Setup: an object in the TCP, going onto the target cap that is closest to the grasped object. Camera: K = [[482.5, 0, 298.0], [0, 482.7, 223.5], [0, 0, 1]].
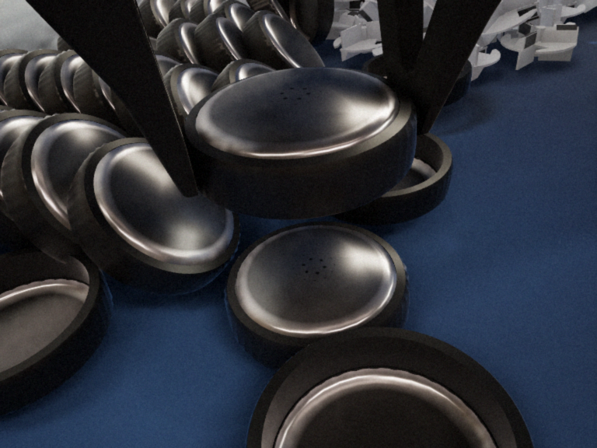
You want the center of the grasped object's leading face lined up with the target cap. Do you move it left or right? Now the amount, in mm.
Right, 0.2 mm

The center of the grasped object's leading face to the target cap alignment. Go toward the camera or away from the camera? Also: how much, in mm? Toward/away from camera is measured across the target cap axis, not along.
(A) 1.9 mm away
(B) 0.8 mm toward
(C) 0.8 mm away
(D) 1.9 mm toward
D

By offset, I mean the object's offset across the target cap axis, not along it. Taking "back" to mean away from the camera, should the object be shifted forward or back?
forward

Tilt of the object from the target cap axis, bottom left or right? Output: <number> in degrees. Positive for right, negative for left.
0
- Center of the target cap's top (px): (313, 265)
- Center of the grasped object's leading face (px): (301, 153)
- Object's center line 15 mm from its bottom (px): (295, 98)
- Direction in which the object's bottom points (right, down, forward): [0.09, 0.78, 0.61]
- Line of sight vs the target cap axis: 48°
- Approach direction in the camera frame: [0.10, 0.79, 0.60]
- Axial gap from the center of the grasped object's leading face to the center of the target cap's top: 37.5 mm
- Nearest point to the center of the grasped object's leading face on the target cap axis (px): (302, 157)
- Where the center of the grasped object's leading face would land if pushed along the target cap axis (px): (312, 261)
